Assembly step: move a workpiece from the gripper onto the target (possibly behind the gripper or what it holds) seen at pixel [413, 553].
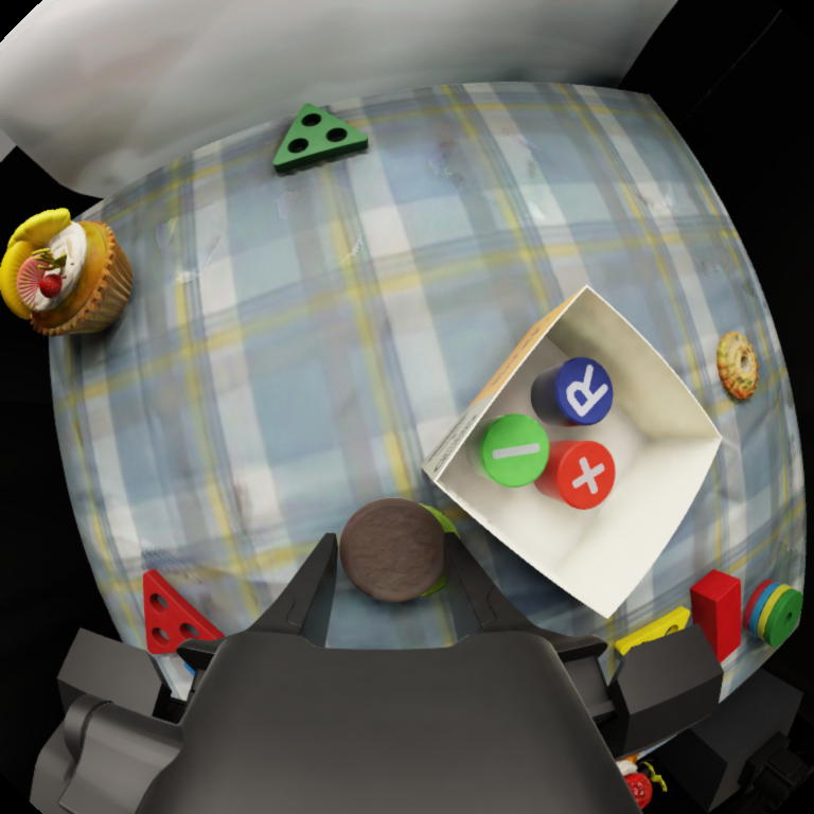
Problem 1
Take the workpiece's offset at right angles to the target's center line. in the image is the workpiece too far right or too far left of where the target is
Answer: too far left
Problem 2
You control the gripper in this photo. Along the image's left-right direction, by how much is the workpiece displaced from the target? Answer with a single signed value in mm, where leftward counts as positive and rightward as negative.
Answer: +8 mm
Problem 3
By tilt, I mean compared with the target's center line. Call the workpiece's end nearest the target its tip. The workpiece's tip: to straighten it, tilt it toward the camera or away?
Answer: Toward, by 8°.
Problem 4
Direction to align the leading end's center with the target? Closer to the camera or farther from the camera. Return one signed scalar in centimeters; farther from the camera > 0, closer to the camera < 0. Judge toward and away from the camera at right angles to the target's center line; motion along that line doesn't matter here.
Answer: +0.5
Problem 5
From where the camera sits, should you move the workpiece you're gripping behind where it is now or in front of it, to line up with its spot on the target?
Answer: Behind
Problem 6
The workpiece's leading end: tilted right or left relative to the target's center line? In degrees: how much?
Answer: Left, 1°
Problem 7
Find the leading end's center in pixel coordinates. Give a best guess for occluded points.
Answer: [393, 548]
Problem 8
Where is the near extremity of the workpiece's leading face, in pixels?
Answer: [388, 497]
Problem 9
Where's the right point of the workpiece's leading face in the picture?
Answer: [446, 543]
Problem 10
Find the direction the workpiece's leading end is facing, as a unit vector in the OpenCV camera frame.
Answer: [-0.04, 0.20, 0.98]
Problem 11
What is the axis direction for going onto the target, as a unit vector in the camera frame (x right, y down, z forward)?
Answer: [-0.04, 0.07, 1.00]
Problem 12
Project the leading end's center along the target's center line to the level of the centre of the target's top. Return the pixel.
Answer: [393, 545]
